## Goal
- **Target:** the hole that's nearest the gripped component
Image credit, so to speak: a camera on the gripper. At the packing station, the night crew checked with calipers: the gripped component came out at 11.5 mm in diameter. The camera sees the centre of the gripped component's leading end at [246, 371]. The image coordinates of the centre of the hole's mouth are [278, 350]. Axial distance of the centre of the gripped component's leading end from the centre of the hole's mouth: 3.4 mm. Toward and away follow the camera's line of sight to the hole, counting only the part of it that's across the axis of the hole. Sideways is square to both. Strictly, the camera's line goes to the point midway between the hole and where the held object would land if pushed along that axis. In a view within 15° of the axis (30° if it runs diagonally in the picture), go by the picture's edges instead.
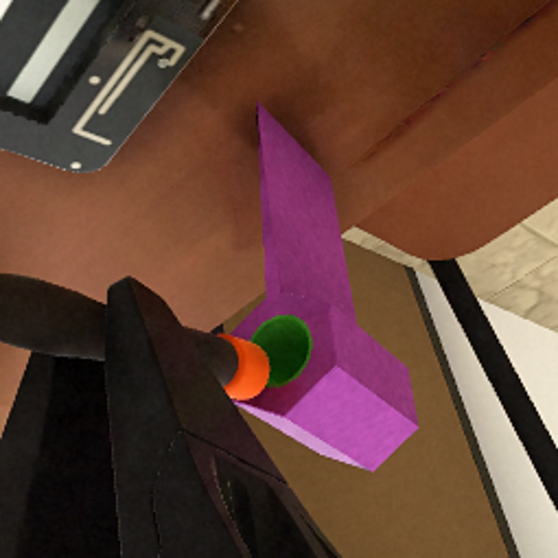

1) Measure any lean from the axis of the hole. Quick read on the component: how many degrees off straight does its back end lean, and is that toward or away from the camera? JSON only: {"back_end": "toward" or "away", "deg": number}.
{"back_end": "toward", "deg": 12}
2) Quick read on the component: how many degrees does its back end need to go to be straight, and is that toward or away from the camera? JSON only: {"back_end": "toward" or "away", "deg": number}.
{"back_end": "away", "deg": 12}
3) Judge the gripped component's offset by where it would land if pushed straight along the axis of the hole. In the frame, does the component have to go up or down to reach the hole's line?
It has to go up in the frame.
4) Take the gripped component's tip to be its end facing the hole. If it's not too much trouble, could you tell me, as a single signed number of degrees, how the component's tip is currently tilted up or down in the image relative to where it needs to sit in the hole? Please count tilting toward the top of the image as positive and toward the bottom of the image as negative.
+8°
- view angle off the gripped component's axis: 29 degrees
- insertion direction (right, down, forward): [0.54, 0.48, 0.69]
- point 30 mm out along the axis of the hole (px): [194, 290]
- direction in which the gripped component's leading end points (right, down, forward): [0.48, 0.28, 0.83]
